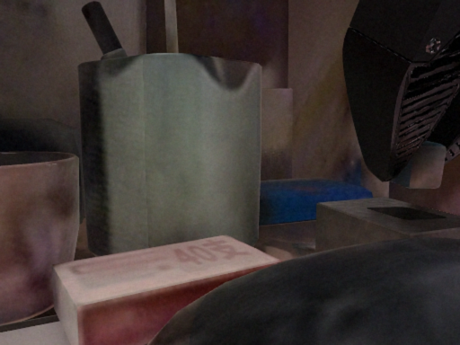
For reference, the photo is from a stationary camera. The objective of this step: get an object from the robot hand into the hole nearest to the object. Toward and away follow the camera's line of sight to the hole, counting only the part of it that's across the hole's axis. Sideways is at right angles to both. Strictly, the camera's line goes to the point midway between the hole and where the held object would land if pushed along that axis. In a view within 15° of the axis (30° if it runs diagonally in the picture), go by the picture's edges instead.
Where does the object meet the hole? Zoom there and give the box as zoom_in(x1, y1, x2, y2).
zoom_in(290, 80, 460, 250)
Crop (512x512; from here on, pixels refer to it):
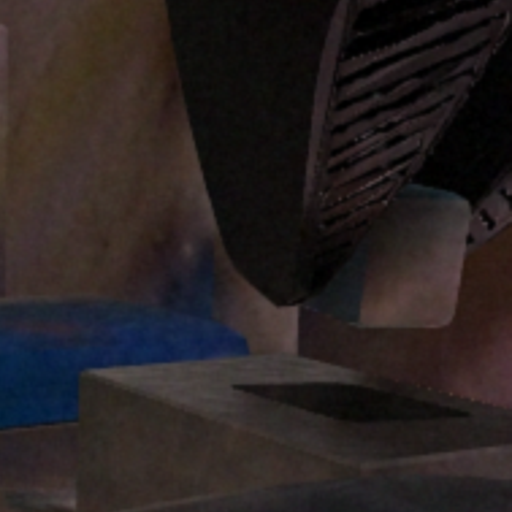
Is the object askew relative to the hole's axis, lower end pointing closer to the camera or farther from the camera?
Farther
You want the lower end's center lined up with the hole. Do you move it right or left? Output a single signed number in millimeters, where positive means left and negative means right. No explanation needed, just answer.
0.0
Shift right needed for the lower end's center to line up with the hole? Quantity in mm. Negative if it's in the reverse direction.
0.0
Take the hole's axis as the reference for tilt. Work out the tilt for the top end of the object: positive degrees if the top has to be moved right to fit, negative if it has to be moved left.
-5°
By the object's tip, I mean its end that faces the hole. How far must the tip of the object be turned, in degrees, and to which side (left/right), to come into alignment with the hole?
5 degrees, right
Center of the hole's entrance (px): x=345, y=399
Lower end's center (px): x=349, y=311
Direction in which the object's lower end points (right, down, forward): [-0.05, 0.97, 0.23]
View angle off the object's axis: 77 degrees
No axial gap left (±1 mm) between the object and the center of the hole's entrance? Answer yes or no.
No
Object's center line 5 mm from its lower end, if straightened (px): x=351, y=270
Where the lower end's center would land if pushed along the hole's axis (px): x=346, y=399
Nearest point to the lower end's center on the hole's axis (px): x=349, y=311
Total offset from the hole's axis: 0.0 mm
